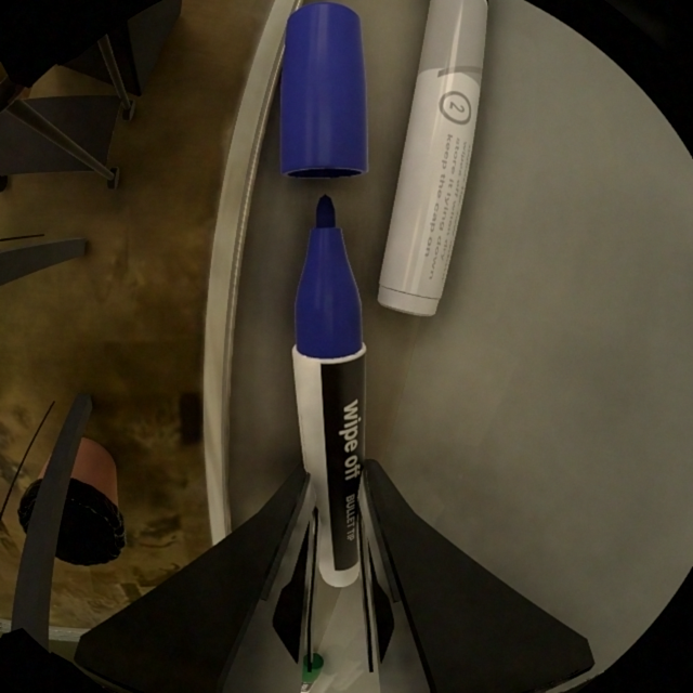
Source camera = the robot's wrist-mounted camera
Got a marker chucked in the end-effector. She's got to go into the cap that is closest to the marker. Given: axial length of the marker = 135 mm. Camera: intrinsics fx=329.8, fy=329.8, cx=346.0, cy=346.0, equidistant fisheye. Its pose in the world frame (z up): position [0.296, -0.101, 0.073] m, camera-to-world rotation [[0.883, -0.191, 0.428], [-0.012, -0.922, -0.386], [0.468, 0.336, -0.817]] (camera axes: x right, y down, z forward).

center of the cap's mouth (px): (324,173)
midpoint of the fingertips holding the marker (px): (336,476)
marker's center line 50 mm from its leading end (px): (331,402)
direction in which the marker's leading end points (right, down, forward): [-0.01, -0.93, -0.37]
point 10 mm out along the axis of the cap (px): (325,219)
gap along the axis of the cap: 4.4 mm
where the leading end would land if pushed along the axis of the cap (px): (324,174)
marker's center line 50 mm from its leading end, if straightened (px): (330,399)

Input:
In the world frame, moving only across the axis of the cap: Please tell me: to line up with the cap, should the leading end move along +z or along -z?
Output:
+z

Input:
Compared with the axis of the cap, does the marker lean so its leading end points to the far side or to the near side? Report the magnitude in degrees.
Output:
far side, 2 degrees

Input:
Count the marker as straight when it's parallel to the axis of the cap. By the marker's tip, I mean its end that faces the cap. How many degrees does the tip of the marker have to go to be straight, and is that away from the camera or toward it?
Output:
2°, toward the camera

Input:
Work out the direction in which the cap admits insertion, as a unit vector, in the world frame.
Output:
[0.00, 1.00, 0.01]

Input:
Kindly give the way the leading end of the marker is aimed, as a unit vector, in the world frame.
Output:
[0.01, 1.00, -0.02]

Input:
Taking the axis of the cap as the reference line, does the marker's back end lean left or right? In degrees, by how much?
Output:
0 degrees

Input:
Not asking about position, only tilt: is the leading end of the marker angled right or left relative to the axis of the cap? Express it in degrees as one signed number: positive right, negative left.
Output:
0
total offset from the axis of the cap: 1.8 mm
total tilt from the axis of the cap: 2 degrees
